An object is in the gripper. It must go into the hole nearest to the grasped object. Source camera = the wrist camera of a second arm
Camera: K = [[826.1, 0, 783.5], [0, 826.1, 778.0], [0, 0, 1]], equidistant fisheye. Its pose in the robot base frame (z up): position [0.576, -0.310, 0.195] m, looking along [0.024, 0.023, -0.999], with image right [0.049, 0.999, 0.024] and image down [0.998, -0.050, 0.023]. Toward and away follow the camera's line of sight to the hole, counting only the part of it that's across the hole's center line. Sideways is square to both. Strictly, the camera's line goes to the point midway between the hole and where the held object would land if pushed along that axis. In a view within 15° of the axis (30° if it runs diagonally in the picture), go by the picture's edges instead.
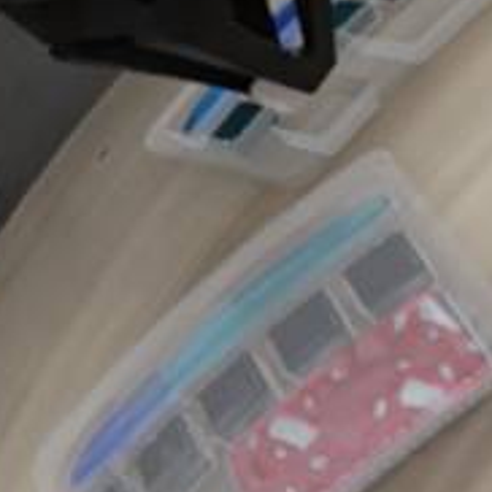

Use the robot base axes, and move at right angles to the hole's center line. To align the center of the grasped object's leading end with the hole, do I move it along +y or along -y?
+y
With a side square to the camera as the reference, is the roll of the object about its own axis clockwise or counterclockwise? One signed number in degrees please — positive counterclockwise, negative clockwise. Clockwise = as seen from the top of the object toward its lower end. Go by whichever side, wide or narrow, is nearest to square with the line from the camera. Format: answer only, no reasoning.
21
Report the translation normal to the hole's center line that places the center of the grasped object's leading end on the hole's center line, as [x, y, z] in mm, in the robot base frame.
[-2.4, 3.2, 0.0]
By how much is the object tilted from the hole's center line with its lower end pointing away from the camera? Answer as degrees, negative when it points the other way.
0
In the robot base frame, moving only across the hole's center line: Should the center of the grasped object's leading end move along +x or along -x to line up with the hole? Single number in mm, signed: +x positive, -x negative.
-2
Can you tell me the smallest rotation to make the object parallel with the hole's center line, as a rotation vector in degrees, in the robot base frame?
[0, 0, 0]
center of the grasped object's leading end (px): [296, 90]
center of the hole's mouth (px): [319, 102]
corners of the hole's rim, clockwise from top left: [319, 70], [374, 80], [320, 138], [267, 126]
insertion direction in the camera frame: [-0.02, -0.02, 1.00]
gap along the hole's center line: 11 mm
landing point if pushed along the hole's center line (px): [309, 110]
